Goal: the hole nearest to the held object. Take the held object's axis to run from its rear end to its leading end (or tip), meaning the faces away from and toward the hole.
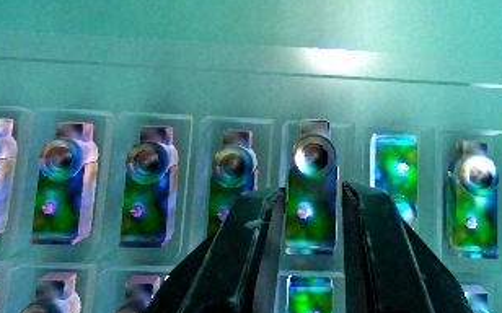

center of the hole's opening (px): [315, 192]
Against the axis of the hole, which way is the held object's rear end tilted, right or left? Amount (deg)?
3 degrees left
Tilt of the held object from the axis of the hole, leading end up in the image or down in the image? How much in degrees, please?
6 degrees down
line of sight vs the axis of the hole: 12 degrees
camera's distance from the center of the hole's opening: 10.8 cm
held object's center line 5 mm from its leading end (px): [312, 182]
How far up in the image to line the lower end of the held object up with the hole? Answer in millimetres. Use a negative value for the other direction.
-4
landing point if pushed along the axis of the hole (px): [312, 178]
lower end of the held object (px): [313, 181]
